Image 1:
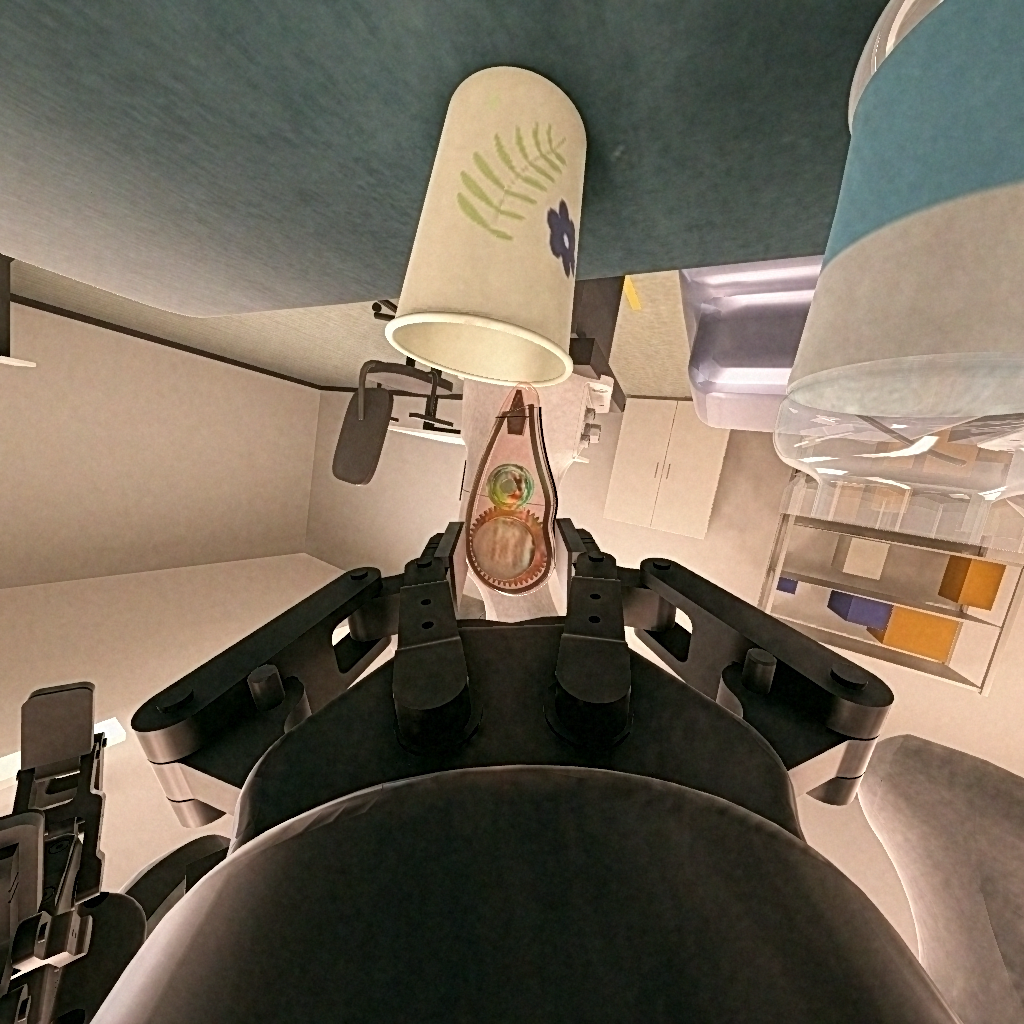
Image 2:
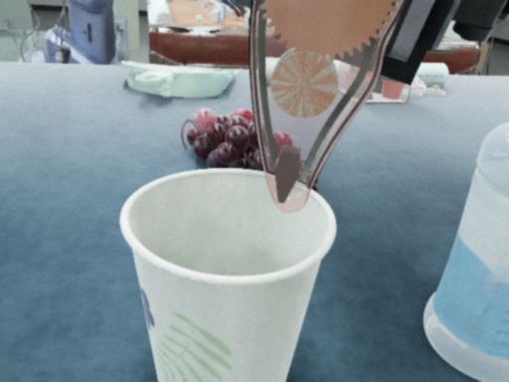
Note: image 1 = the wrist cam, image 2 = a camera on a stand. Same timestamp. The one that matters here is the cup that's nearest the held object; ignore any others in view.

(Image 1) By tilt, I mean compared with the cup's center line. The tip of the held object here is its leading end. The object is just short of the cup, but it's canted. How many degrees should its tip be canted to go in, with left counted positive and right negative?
-6°
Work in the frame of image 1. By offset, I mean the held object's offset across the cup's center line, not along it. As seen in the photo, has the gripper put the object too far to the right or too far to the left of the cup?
It has put it too far to the right.
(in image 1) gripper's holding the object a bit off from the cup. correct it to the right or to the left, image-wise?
to the left
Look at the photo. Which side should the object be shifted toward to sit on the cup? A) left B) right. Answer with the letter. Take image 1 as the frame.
A
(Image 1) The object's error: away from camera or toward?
Toward the camera.
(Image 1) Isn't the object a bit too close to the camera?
Yes
